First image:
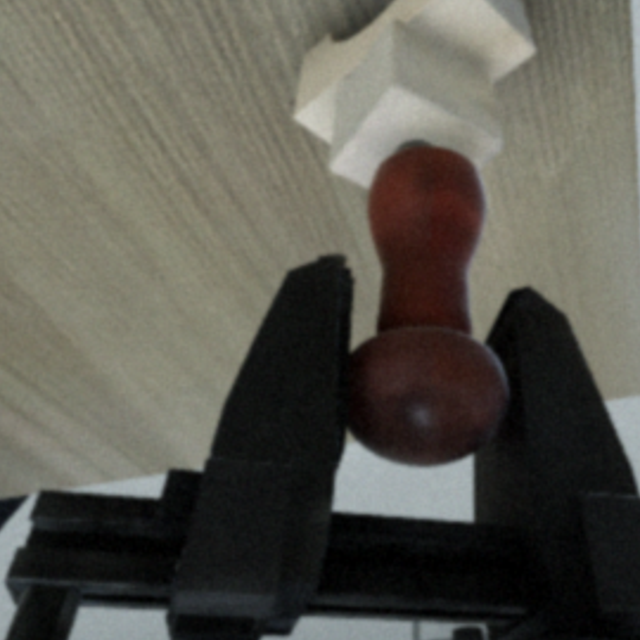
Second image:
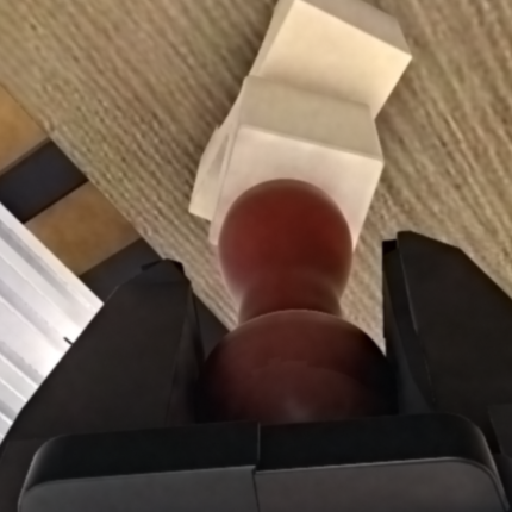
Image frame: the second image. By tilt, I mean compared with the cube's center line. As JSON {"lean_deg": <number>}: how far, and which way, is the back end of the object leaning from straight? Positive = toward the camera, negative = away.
{"lean_deg": 2.9}
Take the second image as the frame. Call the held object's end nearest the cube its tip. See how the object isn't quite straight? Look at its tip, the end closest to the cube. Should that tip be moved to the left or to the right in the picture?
Right
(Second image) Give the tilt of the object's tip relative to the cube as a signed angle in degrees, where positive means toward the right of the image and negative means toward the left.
-2.7°
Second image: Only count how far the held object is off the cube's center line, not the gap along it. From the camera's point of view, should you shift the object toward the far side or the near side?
The near side
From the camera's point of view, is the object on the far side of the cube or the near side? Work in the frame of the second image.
The far side
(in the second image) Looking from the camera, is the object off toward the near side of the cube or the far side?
Far side
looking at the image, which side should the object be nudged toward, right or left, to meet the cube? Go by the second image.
right
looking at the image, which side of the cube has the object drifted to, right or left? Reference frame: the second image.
left
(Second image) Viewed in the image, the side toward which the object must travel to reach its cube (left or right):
Right
